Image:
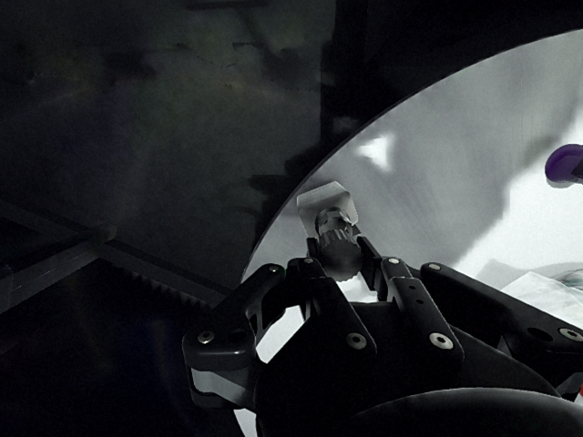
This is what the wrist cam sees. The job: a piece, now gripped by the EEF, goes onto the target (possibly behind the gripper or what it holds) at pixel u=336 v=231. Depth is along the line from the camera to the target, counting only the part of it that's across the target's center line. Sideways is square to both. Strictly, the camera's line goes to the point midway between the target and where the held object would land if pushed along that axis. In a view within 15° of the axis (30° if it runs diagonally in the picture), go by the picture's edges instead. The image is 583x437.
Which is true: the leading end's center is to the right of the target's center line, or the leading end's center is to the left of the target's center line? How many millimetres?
Left, 6.9 mm
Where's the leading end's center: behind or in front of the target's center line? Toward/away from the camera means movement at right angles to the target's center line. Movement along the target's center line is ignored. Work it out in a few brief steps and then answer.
Leading end at (334, 249), target at (336, 231)
Gap along the axis ≈ 20.1 mm
Pushed straight on, it lands at (330, 239)
Its miss has a component of 4.4 px away from the viewer
Scale that way ≈ 1.12 px/mm
Offset = 4.4 / 1.12 = 3.9 mm
So: Behind
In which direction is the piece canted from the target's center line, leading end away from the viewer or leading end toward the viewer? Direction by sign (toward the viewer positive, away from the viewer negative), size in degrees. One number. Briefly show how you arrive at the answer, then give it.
If it were straight, the piece would be seen about 27° from end-on
It's seen about 27° from end-on
Its back end leans 27 - 27 = 0°
So: 0
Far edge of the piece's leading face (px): (342, 267)
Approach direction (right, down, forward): [0.01, -0.30, 0.95]
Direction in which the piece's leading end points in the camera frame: [-0.01, -0.30, 0.95]
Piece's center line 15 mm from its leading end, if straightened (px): (338, 259)
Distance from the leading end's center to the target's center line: 7.9 mm
